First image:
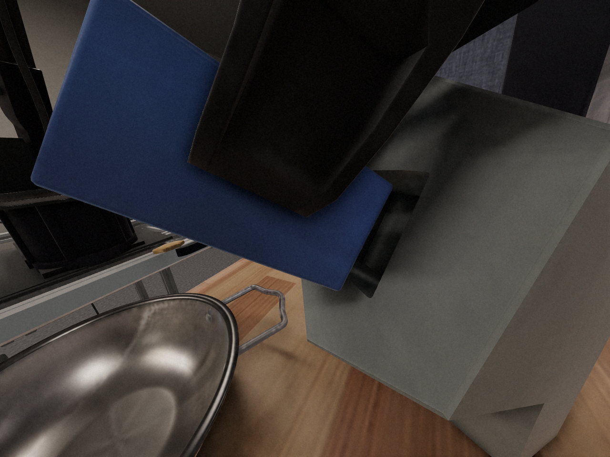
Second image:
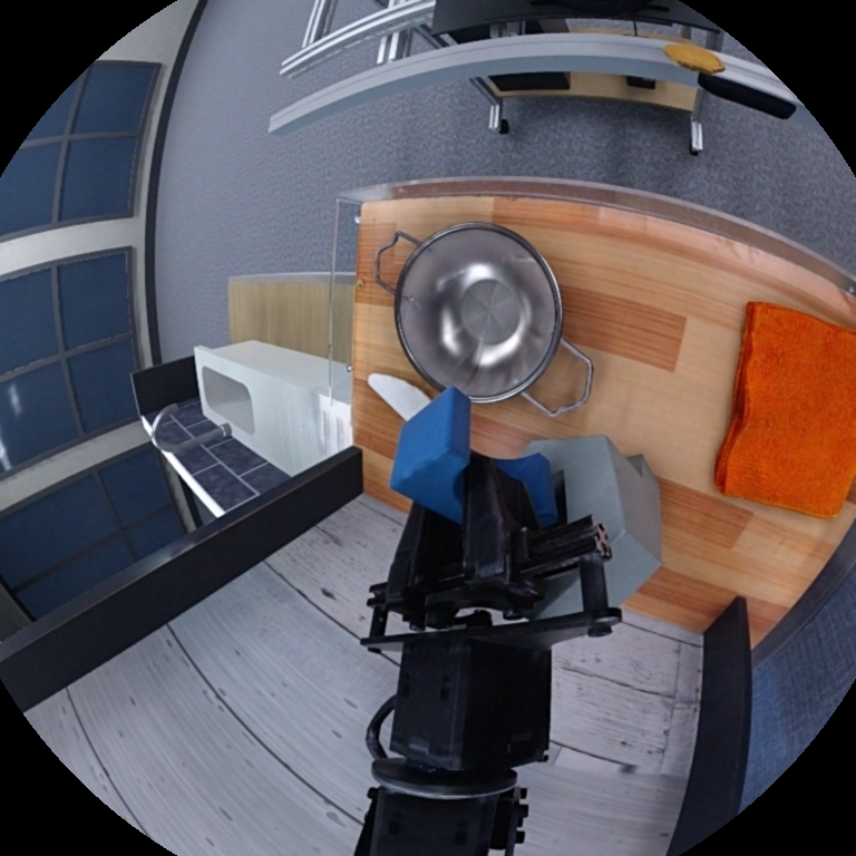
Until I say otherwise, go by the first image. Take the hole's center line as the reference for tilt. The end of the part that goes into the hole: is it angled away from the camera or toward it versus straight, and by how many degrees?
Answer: Toward the camera, 3°
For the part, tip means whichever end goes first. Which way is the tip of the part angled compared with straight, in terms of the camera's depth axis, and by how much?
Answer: Toward the camera, 3°
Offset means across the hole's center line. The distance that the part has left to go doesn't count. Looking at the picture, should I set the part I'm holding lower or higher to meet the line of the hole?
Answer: higher
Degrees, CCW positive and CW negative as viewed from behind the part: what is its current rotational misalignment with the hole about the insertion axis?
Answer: 2°
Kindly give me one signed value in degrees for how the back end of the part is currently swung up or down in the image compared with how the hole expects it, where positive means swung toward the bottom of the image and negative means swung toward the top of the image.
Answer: -6°
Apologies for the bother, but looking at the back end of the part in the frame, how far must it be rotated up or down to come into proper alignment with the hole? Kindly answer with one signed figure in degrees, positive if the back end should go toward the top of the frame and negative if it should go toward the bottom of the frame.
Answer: -6°
